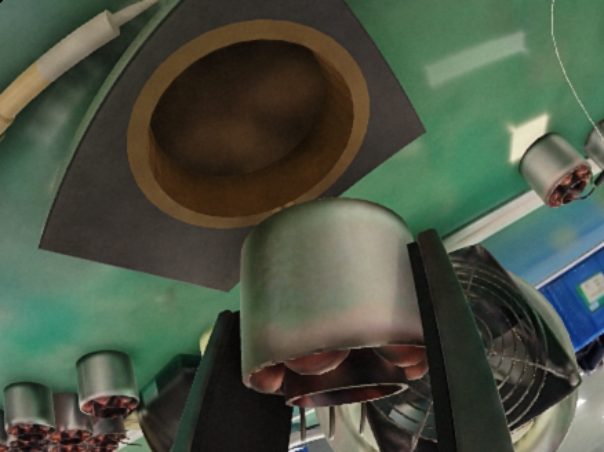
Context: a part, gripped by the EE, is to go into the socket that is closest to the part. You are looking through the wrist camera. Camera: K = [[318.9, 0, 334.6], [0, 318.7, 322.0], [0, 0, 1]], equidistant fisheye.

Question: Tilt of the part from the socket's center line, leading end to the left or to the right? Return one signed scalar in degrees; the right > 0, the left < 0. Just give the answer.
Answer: 15
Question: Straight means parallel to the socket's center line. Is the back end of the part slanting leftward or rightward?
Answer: It slants leftward.
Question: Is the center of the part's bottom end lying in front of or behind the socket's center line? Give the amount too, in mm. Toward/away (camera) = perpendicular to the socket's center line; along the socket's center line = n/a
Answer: behind, 28.6 mm
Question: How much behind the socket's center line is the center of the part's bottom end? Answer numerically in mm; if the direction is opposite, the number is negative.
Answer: 28.6
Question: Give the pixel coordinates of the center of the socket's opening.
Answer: (255, 140)
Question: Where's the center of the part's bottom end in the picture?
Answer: (327, 256)
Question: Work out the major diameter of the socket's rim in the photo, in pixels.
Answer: 214 px
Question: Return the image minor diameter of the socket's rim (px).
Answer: 169 px
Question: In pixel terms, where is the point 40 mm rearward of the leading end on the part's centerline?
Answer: (349, 410)
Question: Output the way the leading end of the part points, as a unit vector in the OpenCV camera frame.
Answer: [-0.13, -0.92, 0.37]
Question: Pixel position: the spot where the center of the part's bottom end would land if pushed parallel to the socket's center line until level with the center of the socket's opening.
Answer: (302, 206)
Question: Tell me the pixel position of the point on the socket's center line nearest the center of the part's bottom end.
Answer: (279, 192)
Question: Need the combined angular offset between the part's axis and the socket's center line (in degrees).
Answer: 16°
